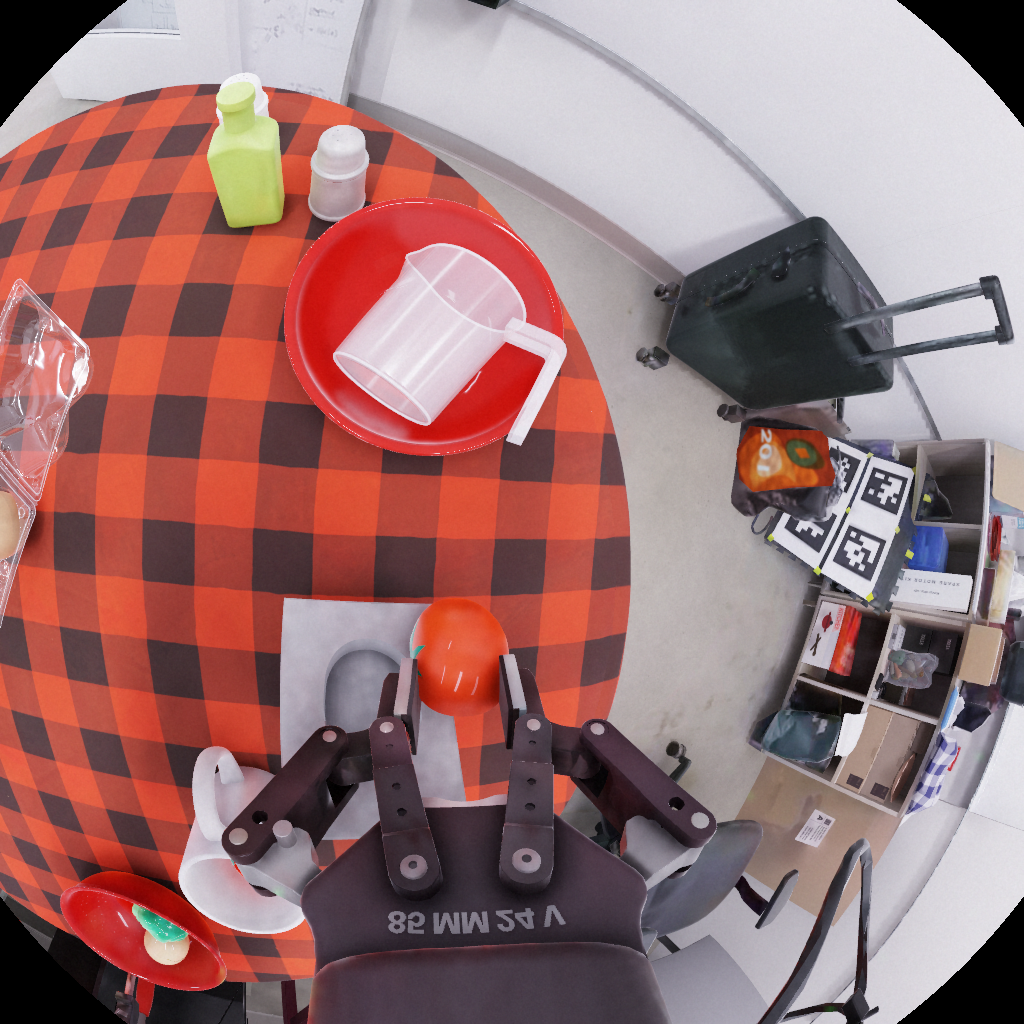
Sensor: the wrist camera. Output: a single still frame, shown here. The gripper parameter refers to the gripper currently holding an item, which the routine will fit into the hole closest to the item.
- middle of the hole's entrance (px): (372, 700)
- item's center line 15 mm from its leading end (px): (463, 640)
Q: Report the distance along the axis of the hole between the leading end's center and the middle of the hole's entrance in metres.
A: Unclear from nearly end-on: probably 0.0080 to 0.0310 m. A side view would settle it.
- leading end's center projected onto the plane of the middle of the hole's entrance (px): (448, 673)
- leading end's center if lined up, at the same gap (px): (375, 691)
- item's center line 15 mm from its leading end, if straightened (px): (466, 651)
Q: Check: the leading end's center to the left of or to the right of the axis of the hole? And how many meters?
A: 0.0353 m right
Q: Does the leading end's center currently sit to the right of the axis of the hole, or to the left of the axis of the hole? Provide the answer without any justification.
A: right
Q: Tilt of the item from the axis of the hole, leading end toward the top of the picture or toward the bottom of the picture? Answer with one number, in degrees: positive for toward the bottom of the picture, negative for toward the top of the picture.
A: 21
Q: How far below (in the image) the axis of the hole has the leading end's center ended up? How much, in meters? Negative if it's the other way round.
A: -0.0193
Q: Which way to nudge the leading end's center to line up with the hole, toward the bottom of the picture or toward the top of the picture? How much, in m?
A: 0.0193 m down
